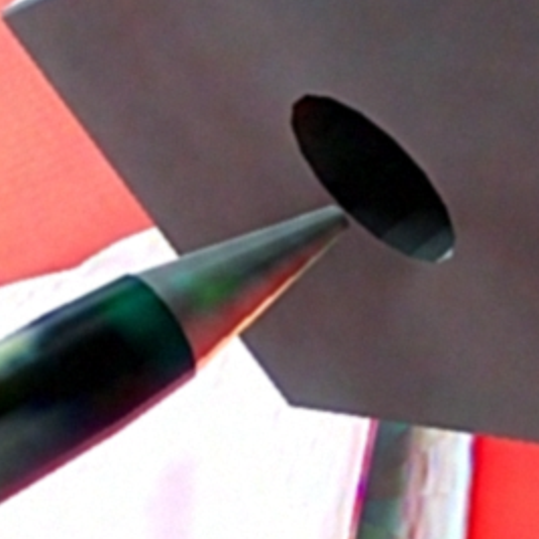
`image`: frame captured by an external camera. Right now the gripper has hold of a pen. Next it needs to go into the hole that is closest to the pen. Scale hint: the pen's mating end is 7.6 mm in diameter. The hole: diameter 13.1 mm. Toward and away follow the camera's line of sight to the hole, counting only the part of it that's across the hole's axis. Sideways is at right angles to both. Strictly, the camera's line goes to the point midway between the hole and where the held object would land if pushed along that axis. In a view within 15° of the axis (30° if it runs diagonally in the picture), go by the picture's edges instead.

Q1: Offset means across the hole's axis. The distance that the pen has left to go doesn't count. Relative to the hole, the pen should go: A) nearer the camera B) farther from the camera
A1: B

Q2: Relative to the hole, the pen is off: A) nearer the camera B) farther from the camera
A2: A

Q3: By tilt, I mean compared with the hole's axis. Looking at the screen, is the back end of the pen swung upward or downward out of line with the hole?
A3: upward

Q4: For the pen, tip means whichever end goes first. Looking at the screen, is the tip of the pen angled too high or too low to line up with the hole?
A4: Too low
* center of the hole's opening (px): (369, 178)
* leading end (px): (340, 217)
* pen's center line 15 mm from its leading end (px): (144, 334)
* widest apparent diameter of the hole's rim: 216 px
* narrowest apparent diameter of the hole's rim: 84 px
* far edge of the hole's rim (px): (338, 204)
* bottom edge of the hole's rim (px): (446, 259)
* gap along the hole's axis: 4.1 mm
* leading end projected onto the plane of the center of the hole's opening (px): (387, 179)
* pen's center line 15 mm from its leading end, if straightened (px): (161, 361)
